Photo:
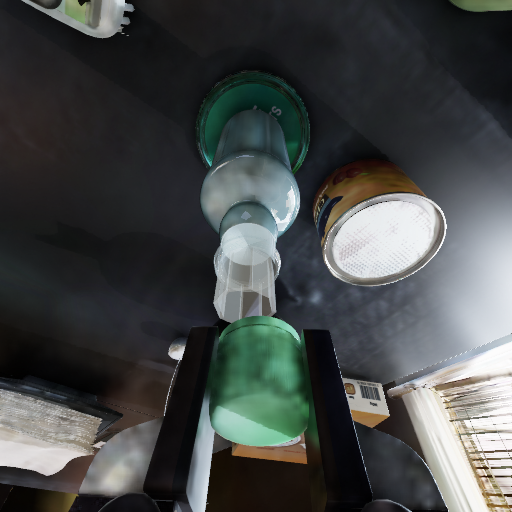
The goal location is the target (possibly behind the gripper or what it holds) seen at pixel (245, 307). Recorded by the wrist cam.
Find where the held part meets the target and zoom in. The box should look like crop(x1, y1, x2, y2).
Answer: crop(120, 230, 360, 470)
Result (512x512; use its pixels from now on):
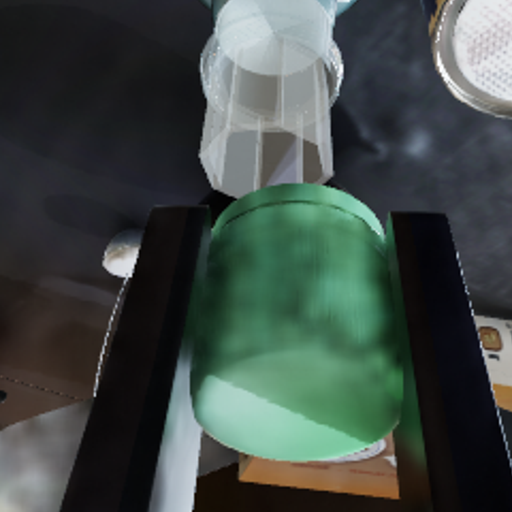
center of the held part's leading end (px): (297,246)
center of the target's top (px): (267,166)
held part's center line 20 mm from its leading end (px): (296,385)
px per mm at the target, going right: 6.6
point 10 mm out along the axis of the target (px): (264,223)
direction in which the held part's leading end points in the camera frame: [0.01, -0.52, 0.86]
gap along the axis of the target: 10.9 mm
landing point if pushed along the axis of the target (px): (297,184)
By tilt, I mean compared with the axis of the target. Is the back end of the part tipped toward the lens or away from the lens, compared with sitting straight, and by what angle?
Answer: Toward the lens, 9.3°
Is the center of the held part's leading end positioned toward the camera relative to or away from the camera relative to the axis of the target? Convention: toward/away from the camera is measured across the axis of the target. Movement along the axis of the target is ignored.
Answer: away
